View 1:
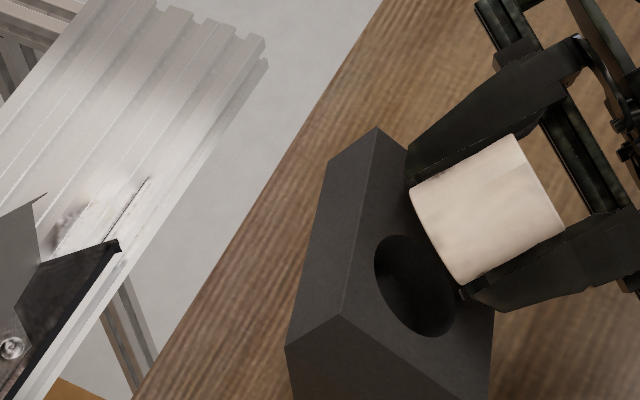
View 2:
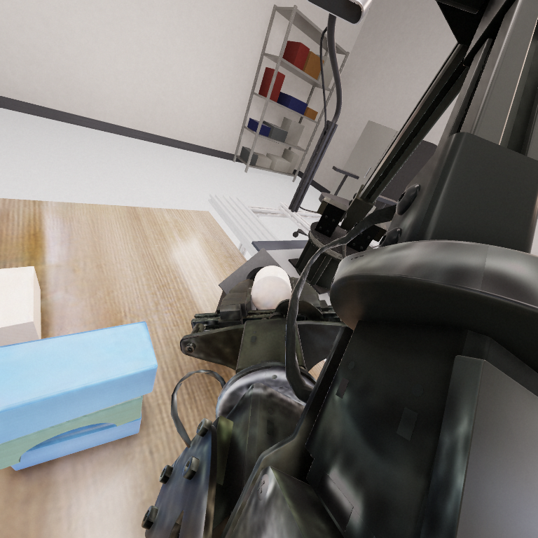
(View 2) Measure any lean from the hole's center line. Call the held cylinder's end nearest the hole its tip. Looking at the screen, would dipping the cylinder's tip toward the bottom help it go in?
Yes

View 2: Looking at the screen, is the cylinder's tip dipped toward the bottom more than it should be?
No

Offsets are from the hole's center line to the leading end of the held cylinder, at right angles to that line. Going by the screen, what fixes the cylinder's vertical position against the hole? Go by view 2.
Bring it higher

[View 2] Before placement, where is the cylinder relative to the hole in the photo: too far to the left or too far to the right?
It's too far to the right.

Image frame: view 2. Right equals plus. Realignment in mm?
-8.2 mm
